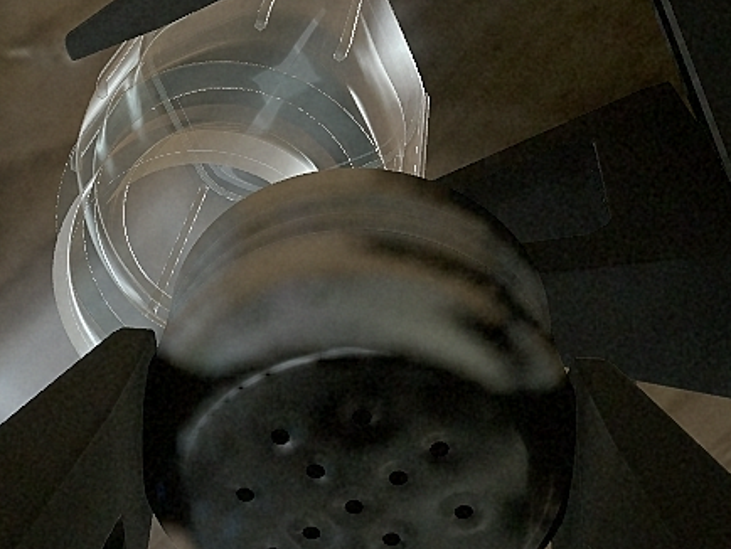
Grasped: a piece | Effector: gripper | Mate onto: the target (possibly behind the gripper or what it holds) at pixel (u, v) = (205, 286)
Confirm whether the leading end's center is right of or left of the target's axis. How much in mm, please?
right, 14.6 mm
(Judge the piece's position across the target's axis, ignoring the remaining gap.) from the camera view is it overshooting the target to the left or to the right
to the right
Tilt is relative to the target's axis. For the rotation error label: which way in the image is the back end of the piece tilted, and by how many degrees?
Right, 3°
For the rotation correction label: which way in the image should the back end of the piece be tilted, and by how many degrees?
Left, 3°
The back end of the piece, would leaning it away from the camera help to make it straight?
No
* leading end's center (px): (357, 333)
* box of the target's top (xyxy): [52, 138, 359, 425]
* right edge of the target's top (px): (358, 318)
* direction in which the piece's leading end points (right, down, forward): [0.07, -0.46, 0.89]
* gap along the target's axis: 9.7 mm
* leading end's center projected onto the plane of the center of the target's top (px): (359, 291)
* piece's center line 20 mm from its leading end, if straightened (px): (351, 448)
